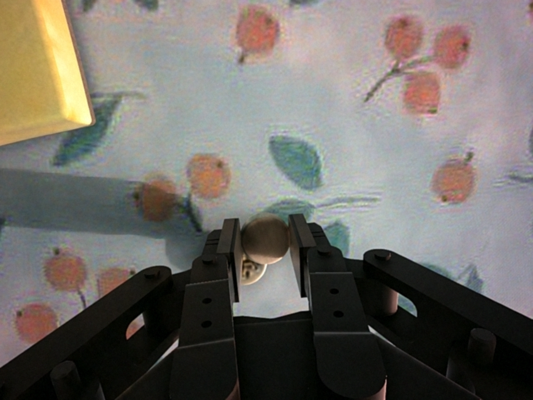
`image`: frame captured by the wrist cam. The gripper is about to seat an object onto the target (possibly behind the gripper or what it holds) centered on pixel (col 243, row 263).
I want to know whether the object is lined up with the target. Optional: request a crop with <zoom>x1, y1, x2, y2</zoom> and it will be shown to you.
<zoom>180, 170, 350, 340</zoom>
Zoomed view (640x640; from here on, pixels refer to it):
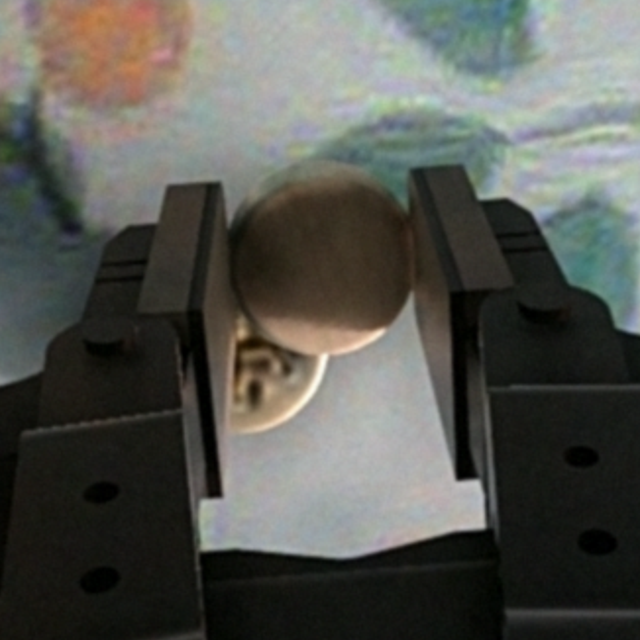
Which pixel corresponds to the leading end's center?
(320, 245)
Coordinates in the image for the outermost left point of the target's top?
(152, 368)
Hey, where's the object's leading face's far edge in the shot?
(335, 330)
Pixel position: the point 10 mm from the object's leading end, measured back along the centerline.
(321, 267)
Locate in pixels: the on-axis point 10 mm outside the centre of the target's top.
(241, 375)
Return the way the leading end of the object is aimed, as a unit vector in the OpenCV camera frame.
[-0.02, -0.17, 0.98]
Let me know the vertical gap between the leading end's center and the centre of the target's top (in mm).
3
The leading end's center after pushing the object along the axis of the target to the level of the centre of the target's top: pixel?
(318, 241)
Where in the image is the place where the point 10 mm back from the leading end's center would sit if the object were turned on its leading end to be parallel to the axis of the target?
(326, 263)
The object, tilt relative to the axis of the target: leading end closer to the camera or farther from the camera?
Closer
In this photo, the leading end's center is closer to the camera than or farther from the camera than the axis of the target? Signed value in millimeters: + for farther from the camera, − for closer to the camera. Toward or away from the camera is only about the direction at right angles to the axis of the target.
-13
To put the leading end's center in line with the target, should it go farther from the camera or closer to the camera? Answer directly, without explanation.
Farther
